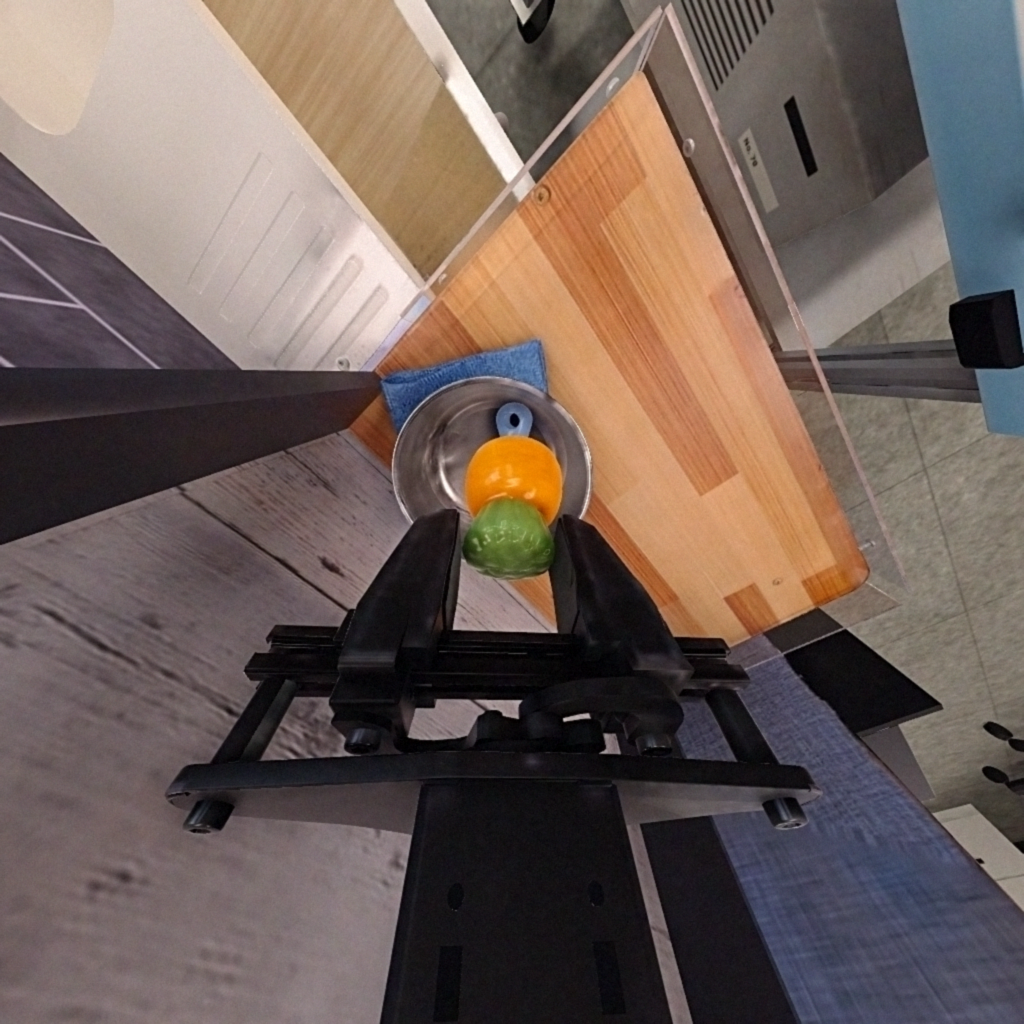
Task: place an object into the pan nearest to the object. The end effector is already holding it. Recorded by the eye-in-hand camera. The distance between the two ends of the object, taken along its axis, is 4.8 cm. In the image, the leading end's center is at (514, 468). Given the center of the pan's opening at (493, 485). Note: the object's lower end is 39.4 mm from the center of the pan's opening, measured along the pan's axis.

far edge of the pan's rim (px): (483, 563)
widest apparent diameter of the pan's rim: 193 px
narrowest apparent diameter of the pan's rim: 179 px
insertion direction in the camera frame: [0.02, -0.42, 0.91]
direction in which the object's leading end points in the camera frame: [0.03, -0.76, 0.65]
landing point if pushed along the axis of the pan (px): (515, 447)
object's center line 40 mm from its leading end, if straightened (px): (513, 506)

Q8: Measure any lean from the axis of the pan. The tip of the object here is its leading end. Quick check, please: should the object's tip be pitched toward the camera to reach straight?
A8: No

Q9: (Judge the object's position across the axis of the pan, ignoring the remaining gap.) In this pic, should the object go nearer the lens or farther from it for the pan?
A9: Farther

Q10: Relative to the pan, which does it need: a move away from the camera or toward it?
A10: away

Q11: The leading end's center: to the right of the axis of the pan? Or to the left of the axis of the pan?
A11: right

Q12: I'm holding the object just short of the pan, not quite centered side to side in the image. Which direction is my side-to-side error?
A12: Rightward.
